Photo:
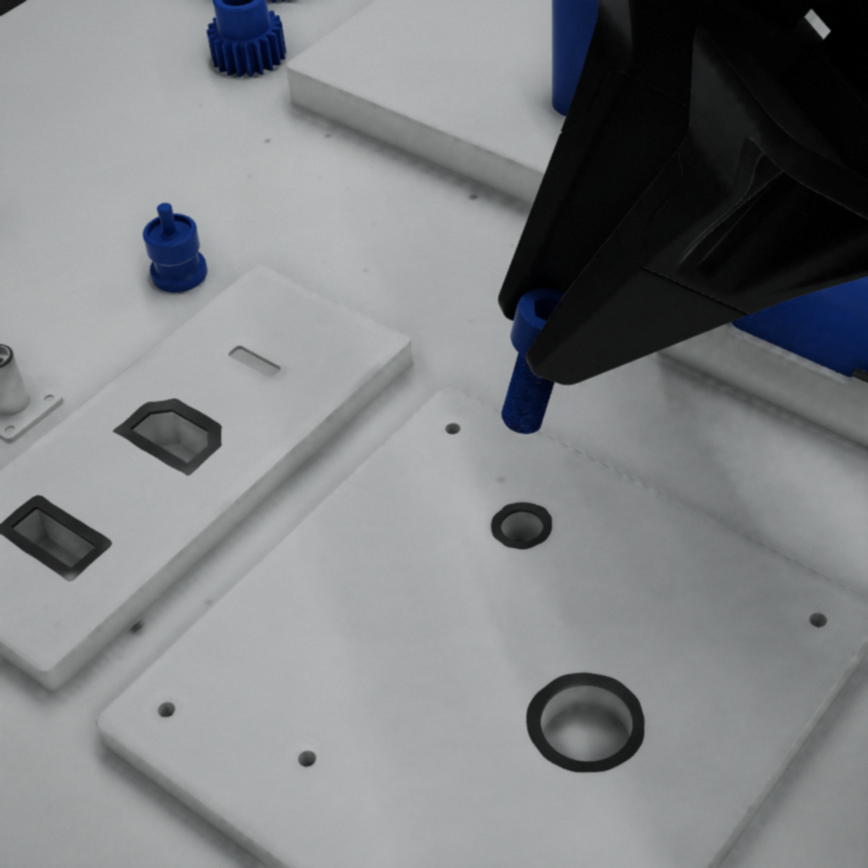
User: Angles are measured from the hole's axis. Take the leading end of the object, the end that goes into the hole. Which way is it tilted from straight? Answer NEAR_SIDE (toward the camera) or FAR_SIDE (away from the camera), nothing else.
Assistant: NEAR_SIDE
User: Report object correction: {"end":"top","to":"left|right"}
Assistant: {"end":"top","to":"left"}
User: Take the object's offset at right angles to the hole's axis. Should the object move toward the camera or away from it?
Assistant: toward
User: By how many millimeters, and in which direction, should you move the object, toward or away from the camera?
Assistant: 3 mm toward the camera
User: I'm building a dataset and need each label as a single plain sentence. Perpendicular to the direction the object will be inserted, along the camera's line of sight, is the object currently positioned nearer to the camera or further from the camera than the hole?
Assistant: It is positioned further from the camera.
